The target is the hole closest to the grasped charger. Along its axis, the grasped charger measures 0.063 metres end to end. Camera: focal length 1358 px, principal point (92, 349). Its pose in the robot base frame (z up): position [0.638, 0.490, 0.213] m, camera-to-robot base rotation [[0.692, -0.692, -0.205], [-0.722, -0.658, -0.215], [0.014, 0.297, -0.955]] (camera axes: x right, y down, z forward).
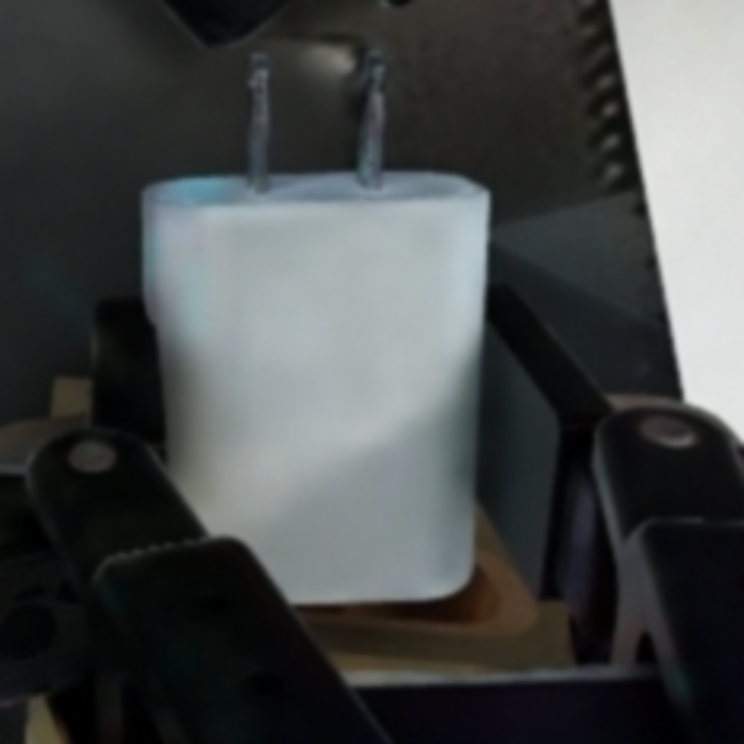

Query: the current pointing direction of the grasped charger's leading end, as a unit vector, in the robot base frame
[-0.70, -0.71, 0.04]
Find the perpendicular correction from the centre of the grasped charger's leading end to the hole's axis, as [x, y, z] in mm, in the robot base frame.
[4.5, -5.8, -9.0]
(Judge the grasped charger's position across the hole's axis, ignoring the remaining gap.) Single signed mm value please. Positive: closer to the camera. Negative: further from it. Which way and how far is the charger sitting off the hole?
10.5
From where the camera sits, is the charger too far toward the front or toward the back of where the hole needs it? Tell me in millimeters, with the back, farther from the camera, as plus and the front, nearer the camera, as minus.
-10.5 mm
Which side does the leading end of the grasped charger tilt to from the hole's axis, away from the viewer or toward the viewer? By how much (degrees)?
1° toward
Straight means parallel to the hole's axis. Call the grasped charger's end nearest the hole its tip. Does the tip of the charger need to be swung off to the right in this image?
No.
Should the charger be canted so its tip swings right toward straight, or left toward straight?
Left
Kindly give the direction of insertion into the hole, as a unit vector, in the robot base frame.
[-0.79, -0.62, 0.00]
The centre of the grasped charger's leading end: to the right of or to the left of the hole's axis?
left
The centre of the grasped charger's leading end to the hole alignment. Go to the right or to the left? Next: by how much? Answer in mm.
4.8 mm right
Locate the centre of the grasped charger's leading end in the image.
(307, 565)
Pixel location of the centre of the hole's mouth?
(345, 571)
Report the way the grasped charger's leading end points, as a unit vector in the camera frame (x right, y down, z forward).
[0.03, 0.97, 0.26]
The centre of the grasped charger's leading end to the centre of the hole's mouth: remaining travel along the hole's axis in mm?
4.7 mm
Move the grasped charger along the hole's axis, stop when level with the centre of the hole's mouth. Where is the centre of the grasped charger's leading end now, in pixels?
(301, 599)
